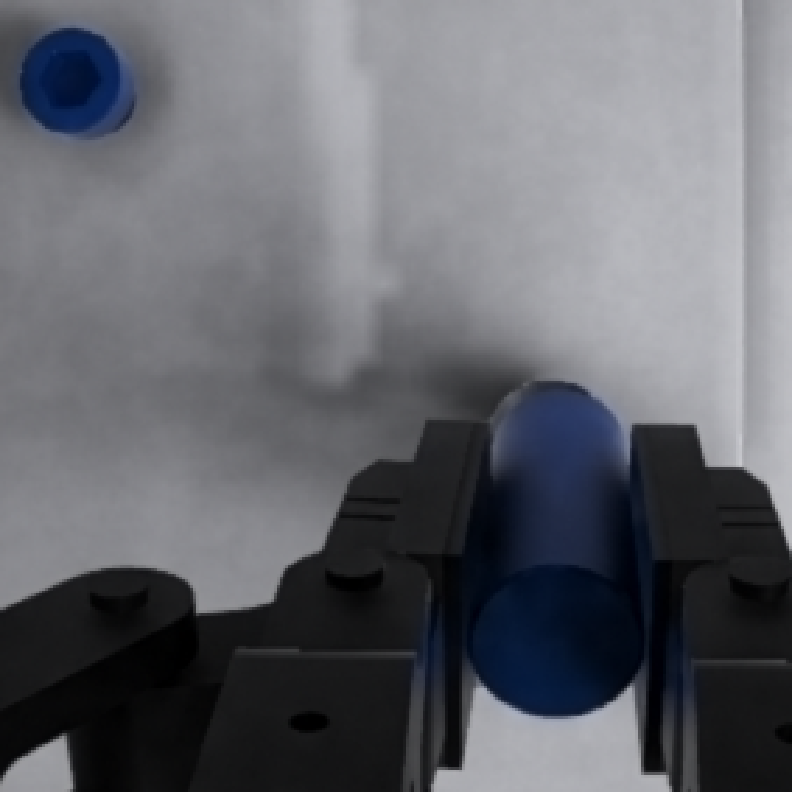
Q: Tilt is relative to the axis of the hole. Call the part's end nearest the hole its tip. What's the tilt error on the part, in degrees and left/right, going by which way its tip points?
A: 4° right
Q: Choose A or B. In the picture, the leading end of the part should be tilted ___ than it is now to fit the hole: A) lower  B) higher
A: A
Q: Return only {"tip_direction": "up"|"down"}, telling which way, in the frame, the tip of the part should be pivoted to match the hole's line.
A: {"tip_direction": "down"}
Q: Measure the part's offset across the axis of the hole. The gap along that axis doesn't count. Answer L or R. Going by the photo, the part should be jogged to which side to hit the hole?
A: L
